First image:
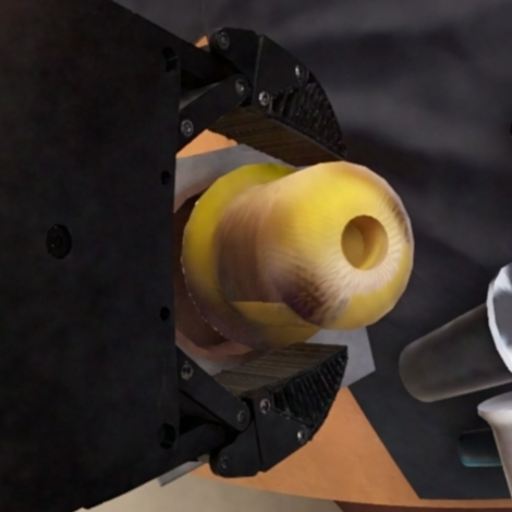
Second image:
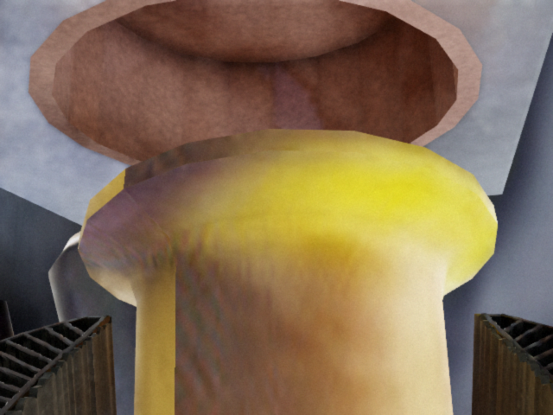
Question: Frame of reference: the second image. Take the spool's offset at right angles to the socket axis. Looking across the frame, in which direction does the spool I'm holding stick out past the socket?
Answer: To the right.
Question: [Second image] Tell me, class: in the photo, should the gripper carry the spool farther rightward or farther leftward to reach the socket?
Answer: It should carry it farther leftward.
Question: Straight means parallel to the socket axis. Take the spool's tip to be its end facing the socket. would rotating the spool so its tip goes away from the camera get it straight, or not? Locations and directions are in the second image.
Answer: no
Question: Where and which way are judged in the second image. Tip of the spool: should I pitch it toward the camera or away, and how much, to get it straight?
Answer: Toward, 13°
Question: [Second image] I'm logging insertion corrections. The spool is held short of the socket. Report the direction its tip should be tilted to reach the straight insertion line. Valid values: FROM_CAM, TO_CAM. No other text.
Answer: TO_CAM
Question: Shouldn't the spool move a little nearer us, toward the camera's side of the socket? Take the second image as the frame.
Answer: Yes
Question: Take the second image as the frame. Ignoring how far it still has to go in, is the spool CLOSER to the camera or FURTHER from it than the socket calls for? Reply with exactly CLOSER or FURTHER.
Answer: FURTHER
